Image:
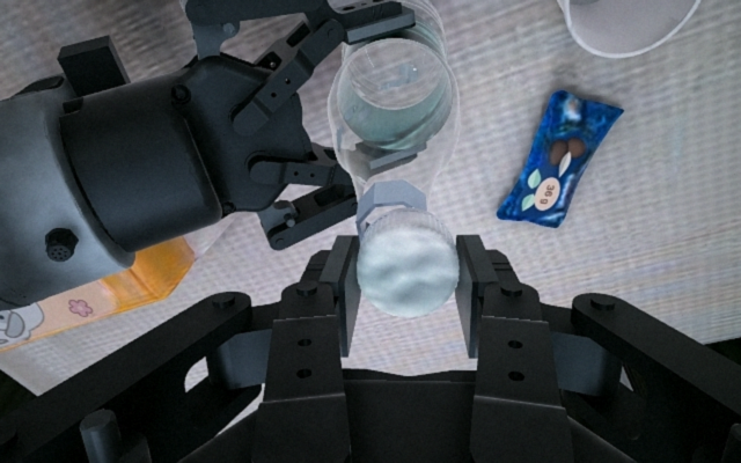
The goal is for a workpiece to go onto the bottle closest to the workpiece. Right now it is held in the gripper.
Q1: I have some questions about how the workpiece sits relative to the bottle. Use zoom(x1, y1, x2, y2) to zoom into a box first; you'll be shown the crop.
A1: zoom(320, 170, 480, 330)
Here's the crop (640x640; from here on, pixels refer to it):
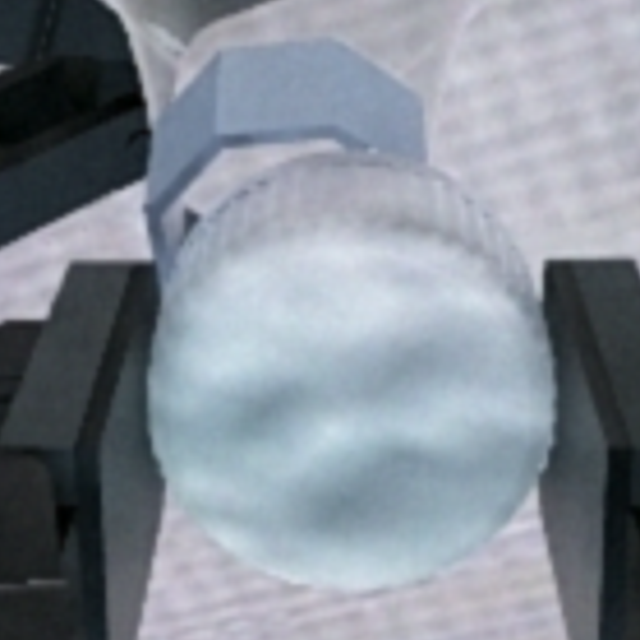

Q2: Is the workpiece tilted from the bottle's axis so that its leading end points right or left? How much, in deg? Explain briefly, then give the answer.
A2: Leading end at (349,328)
10 mm back along its center line: (349,378)
If it were straight, that would be at (351,410)
The difference has a component of 1.7 px left
At about 12.64 px/mm, that's 1.7 / 12.64 = 0.1 mm
Its tail end leans asin(0.1 / 10) = 1° that way, so its leading end points right
Answer: 1 degree right

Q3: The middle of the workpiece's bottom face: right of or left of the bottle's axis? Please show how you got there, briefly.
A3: Leading end at (349,328), bottle at (291,245)
Gap along the axis ≈ 8.2 mm
Pushed straight on, it lands at (348,267)
Its miss has a component of 56.6 px right
Scale that way ≈ 11.56 px/mm
Offset = 56.6 / 11.56 = 4.9 mm
Answer: Right

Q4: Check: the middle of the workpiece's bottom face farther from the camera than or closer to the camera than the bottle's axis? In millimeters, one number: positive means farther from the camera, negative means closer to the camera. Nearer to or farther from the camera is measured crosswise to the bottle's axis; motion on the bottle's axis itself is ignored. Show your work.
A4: Leading end at (349,328), bottle at (291,245)
Gap along the axis ≈ 8.2 mm
Pushed straight on, it lands at (348,267)
Its miss has a component of 21.5 px farther from the camera
Scale that way ≈ 9.11 px/mm
Offset = 21.5 / 9.11 = 2.4 mm
Answer: 2.4

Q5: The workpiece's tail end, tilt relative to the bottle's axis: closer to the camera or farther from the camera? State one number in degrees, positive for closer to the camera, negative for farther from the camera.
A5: 17

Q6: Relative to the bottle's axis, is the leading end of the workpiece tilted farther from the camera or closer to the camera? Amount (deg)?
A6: 17 degrees farther
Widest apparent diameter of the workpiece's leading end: 375 px
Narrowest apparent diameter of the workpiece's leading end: 345 px
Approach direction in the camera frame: [0.05, -0.62, 0.79]
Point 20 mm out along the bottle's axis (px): (289,404)
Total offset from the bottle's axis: 5.4 mm
